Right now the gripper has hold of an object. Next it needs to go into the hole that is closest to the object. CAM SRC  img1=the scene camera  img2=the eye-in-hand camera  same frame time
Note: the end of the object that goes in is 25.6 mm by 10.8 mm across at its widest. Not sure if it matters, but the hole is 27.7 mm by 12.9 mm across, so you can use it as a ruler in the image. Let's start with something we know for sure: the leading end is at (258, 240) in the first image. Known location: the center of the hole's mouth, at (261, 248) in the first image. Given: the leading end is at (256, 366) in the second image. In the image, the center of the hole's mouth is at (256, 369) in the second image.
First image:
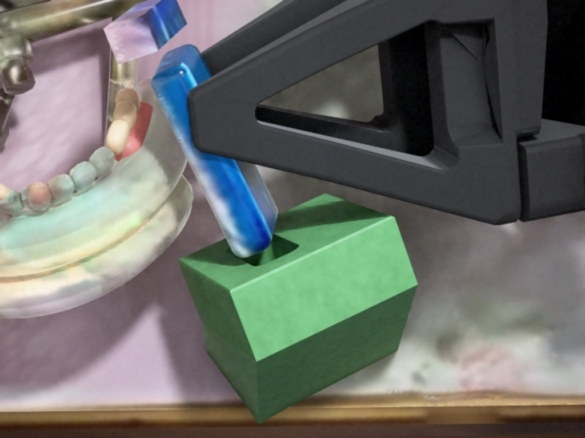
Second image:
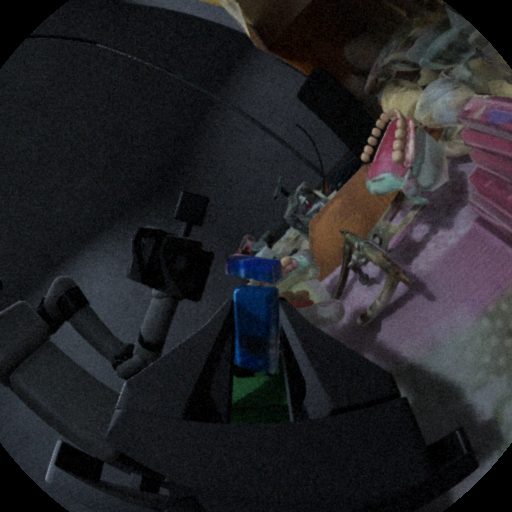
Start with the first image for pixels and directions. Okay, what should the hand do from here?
Twist the object 27° counterclockwise, as seen from its back end. Then slide it straight in.
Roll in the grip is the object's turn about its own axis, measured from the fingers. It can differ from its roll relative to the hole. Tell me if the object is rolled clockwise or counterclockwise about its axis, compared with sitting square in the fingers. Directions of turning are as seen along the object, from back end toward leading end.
clockwise
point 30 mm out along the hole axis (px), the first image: (220, 139)
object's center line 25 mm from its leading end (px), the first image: (222, 151)
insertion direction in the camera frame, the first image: [0.33, 0.91, 0.26]
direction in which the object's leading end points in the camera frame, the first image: [0.35, 0.89, 0.28]
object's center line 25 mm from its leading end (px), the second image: (257, 334)
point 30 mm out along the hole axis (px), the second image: (258, 330)
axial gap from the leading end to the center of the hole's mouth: 2.2 mm
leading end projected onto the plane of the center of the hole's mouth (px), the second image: (256, 369)
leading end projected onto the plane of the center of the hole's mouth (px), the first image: (261, 248)
